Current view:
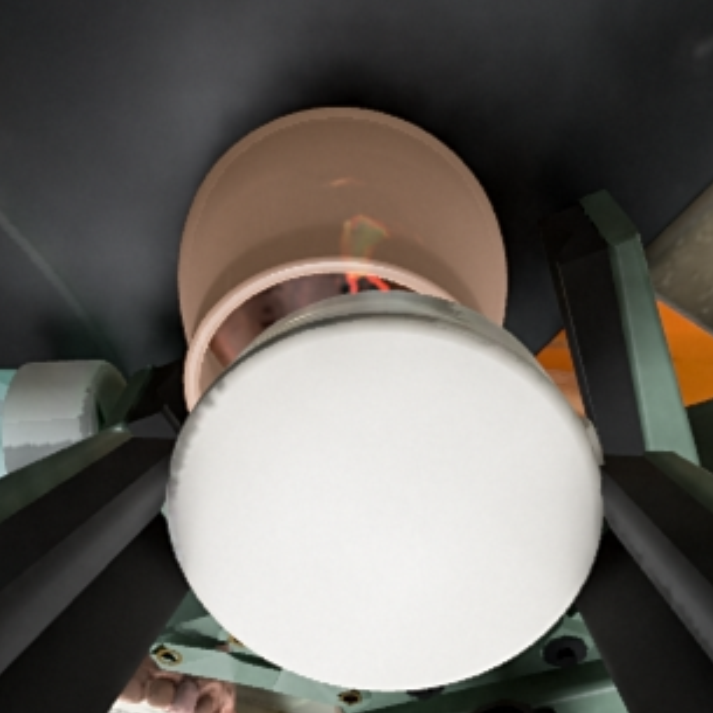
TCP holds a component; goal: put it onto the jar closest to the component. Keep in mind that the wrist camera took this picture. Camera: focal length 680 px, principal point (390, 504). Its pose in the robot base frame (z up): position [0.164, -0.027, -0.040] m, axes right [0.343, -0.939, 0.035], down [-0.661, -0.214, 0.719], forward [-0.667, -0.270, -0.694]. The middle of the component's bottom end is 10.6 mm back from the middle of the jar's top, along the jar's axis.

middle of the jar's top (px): (342, 405)
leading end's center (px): (386, 474)
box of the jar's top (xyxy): [182, 259, 495, 510]
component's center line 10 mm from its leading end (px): (385, 507)
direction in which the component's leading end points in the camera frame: [0.02, -0.50, 0.86]
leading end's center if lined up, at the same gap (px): (341, 449)
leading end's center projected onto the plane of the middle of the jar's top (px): (384, 430)
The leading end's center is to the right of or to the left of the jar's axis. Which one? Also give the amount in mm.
6.8 mm right
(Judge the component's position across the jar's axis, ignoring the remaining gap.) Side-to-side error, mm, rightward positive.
6.8 mm
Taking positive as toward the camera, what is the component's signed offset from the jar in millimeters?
-5.3 mm
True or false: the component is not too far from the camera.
False
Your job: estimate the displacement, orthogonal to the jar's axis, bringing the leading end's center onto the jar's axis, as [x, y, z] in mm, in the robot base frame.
[2.8, 8.2, 0.0]
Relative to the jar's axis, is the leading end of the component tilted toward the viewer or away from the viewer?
away
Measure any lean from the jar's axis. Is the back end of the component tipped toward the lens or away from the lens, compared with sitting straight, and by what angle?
Toward the lens, 16°
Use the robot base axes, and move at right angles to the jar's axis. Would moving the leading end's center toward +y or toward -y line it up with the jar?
+y
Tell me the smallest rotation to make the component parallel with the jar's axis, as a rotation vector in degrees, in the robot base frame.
[8, -14, 0]
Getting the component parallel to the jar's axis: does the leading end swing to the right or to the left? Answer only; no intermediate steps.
left
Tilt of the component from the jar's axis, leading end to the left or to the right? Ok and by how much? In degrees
3° right
